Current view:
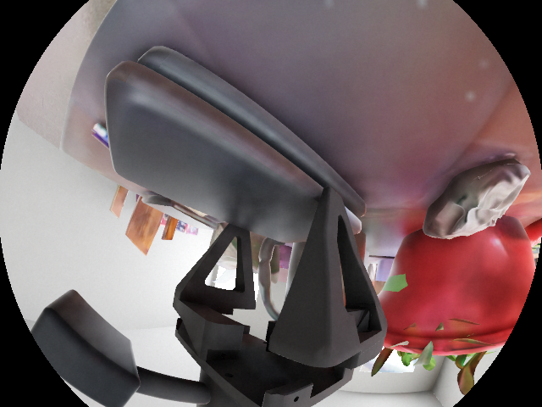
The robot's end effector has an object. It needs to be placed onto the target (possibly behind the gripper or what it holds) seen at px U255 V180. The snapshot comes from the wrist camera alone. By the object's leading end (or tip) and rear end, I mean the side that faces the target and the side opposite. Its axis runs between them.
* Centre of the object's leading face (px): [241, 189]
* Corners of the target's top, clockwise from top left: [137, 51], [368, 217], [293, 222], [125, 144]
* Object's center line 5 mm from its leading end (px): [240, 196]
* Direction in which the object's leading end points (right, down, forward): [0.13, -0.90, 0.42]
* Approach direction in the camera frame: [0.19, -0.93, 0.32]
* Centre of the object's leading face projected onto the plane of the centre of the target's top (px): [244, 178]

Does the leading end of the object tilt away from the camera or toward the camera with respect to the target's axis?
Away

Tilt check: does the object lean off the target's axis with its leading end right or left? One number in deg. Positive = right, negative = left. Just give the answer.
-2

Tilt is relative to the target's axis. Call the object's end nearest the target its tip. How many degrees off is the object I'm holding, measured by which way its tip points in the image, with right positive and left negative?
-2°

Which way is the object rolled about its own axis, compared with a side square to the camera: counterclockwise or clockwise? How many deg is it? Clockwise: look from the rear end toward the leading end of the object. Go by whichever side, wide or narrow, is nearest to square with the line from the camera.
Clockwise, 30°
